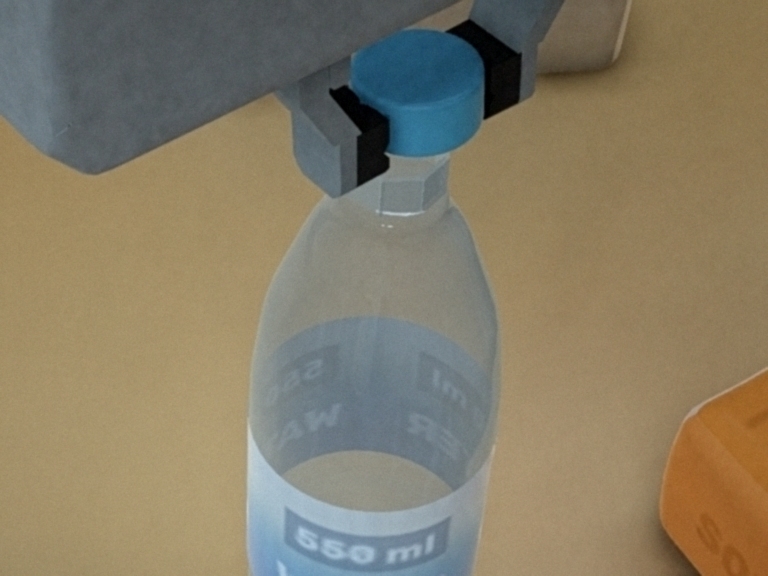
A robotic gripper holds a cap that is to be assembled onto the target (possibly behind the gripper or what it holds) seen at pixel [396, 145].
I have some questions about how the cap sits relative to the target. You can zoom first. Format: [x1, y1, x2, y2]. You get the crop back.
[270, 0, 530, 260]
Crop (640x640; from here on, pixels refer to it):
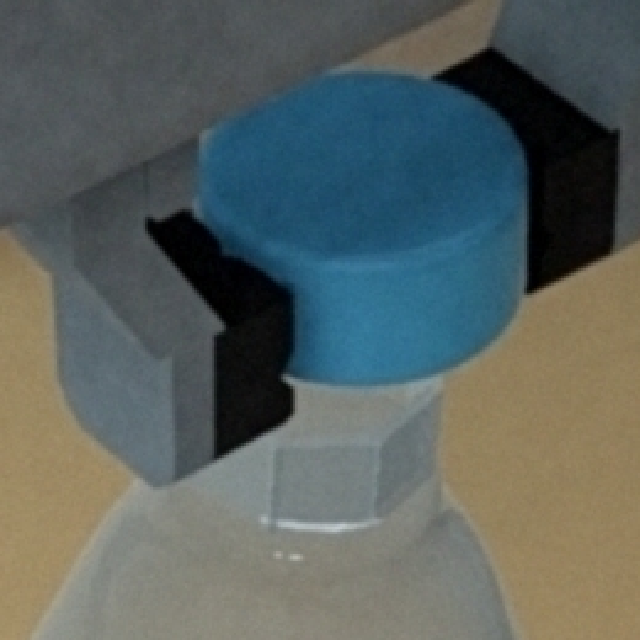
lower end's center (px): [362, 290]
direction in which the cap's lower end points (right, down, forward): [0.02, 0.73, 0.68]
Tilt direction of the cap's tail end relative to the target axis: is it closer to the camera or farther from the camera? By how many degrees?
4° farther
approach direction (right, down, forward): [-0.06, 0.68, 0.74]
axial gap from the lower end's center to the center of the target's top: 0.003 m
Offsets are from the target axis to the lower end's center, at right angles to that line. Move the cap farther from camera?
No
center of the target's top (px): [311, 358]
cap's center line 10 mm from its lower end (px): [361, 205]
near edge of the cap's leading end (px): [352, 393]
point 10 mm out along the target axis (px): [318, 279]
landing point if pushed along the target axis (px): [360, 315]
